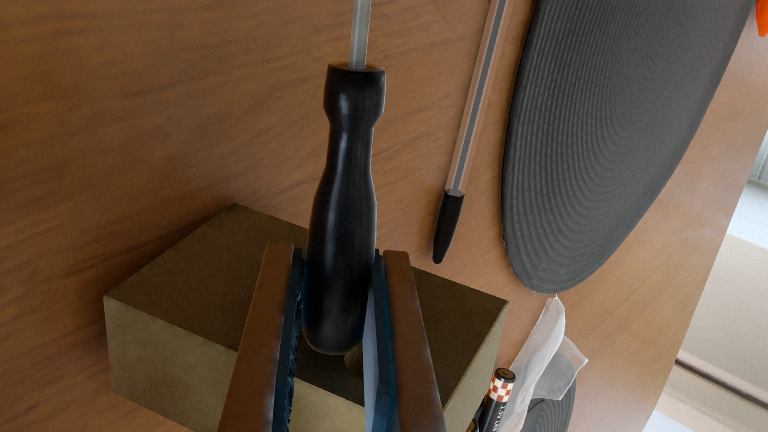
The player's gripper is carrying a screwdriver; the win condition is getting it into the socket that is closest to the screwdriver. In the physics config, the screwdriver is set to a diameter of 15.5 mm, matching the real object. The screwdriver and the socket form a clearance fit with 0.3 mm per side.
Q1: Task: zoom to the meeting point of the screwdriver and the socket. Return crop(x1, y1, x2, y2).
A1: crop(130, 72, 490, 432)
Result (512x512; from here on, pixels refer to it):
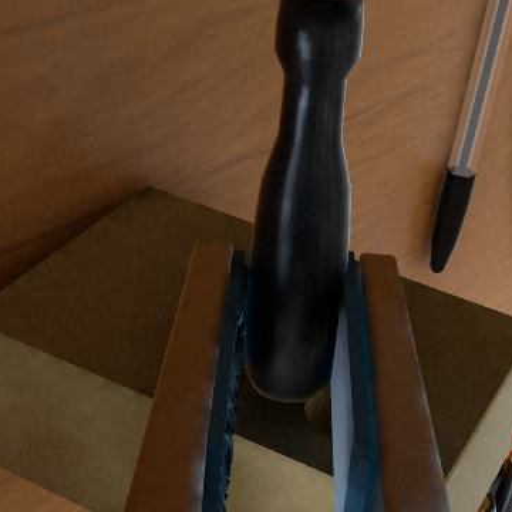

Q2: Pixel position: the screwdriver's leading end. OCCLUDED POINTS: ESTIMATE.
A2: [287, 389]

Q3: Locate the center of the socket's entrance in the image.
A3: [353, 410]

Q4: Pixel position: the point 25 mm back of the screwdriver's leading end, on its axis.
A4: [299, 252]

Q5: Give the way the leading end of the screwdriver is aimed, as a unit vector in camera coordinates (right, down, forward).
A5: [-0.10, 0.92, 0.37]

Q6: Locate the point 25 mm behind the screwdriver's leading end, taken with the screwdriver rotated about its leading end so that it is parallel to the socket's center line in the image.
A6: [299, 265]

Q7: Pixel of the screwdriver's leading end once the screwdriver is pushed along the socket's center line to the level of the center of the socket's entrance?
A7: [286, 402]

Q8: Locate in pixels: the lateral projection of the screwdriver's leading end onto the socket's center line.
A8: [355, 397]

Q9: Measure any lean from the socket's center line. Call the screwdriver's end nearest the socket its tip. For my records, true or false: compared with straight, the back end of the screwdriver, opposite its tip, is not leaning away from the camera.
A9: False

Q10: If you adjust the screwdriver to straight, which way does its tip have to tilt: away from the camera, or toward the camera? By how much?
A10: Away from the camera, 9.4 degrees

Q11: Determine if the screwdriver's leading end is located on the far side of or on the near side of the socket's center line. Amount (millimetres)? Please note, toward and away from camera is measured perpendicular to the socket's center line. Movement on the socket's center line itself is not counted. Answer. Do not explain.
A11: 0.2 mm to the far side

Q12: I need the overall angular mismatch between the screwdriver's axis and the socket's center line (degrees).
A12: 9.4
